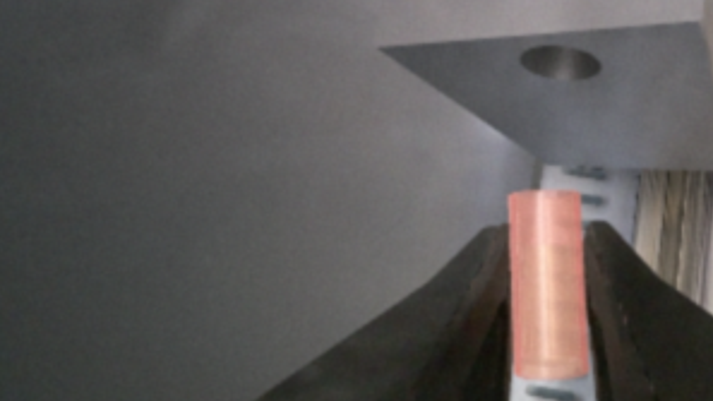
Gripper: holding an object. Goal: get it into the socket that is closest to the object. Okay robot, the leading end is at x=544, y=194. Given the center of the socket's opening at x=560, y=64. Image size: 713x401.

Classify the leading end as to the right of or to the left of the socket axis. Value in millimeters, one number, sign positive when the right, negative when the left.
0

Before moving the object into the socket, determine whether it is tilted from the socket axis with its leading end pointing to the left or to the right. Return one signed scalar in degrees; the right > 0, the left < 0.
-9.6

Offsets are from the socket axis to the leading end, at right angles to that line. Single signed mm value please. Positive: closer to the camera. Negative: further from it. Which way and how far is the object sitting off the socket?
2

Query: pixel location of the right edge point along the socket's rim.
x=601, y=69

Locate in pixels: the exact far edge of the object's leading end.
x=543, y=197

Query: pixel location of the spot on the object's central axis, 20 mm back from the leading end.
x=548, y=292

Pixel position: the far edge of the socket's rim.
x=558, y=79

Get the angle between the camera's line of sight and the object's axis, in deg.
83.5 degrees

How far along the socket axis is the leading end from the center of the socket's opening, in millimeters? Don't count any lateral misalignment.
30 mm

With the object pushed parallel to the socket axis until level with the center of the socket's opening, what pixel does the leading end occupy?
x=561, y=60
